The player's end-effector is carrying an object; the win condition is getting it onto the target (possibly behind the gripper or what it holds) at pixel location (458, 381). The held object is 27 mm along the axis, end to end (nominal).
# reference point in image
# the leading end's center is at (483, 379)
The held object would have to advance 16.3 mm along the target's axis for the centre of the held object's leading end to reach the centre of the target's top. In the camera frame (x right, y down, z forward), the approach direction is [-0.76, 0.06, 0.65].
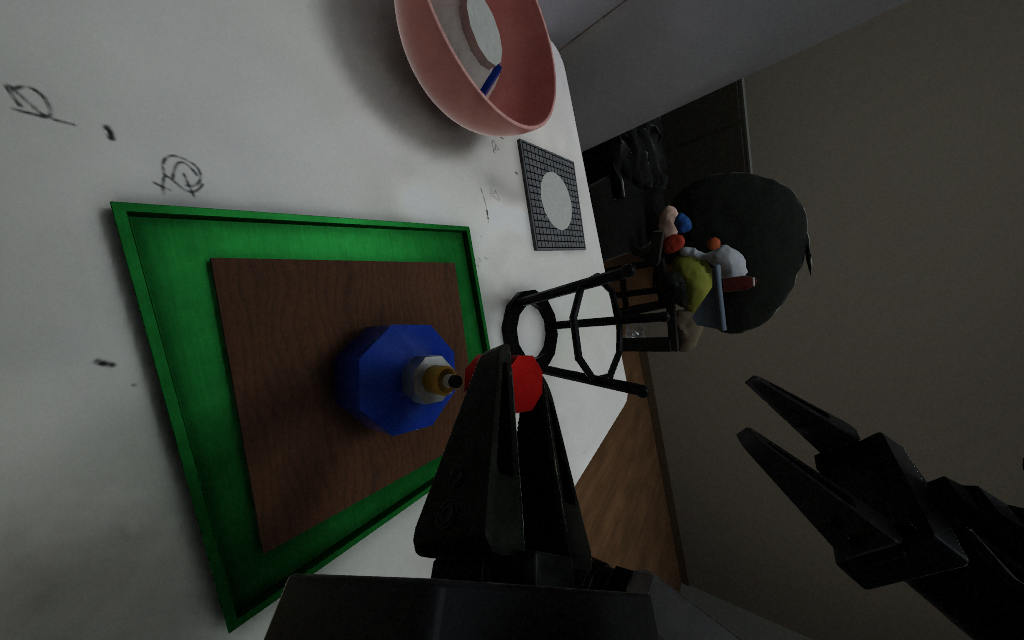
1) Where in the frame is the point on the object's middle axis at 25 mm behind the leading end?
(522, 383)
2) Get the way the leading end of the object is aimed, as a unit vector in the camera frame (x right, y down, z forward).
[-0.73, 0.06, 0.68]
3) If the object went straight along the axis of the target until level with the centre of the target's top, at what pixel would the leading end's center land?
(462, 377)
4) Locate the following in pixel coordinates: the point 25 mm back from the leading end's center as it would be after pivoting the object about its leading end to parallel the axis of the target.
(523, 382)
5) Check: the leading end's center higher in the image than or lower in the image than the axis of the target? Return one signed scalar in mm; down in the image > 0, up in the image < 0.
-2.6
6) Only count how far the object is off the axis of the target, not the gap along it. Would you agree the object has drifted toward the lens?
No
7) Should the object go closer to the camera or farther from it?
Closer
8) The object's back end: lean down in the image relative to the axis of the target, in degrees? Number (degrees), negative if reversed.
0.5
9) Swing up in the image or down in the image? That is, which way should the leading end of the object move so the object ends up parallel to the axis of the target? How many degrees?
Down, 0.5°
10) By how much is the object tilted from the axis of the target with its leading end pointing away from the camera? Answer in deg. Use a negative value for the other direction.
1.8
